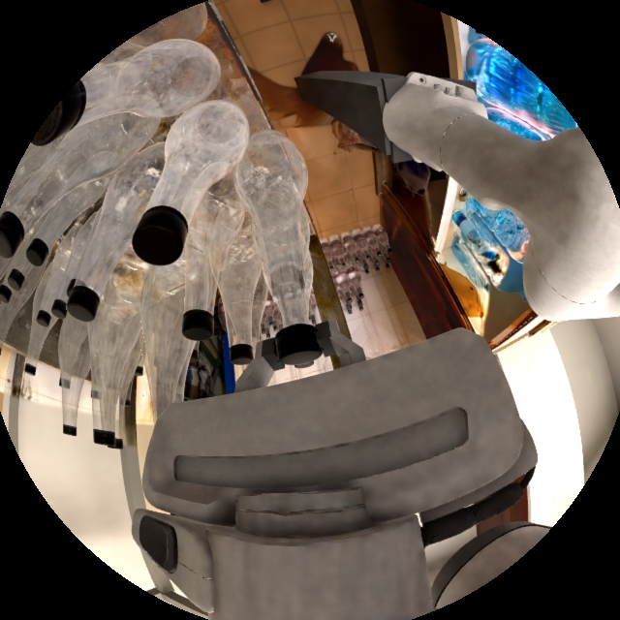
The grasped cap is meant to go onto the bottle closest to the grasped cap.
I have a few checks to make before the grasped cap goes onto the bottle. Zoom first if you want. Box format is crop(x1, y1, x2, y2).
crop(230, 240, 350, 360)
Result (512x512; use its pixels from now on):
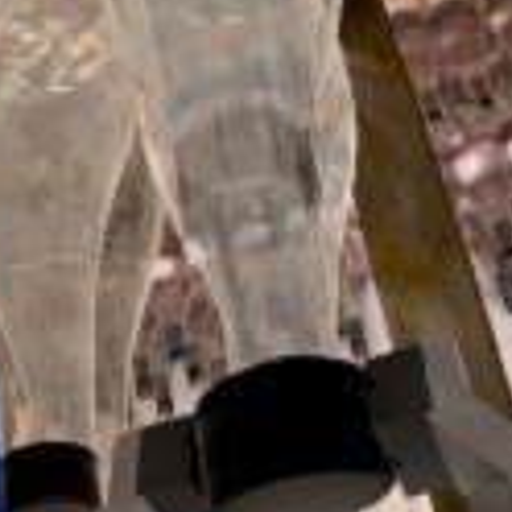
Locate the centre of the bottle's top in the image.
[251, 216]
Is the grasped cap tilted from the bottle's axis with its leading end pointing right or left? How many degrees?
0°
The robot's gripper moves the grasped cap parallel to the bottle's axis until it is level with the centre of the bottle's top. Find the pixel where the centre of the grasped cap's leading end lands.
[258, 255]
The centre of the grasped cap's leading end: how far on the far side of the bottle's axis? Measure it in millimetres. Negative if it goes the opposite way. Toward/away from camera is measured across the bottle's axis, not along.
12
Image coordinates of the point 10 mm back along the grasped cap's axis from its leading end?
[296, 457]
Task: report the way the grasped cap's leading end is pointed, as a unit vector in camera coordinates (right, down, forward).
[-0.19, -0.85, 0.50]
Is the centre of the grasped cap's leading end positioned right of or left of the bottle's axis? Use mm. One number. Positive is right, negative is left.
0
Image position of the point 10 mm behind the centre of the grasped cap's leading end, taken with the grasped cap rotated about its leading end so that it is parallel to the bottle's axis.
[296, 458]
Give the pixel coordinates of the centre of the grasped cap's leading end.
[285, 400]
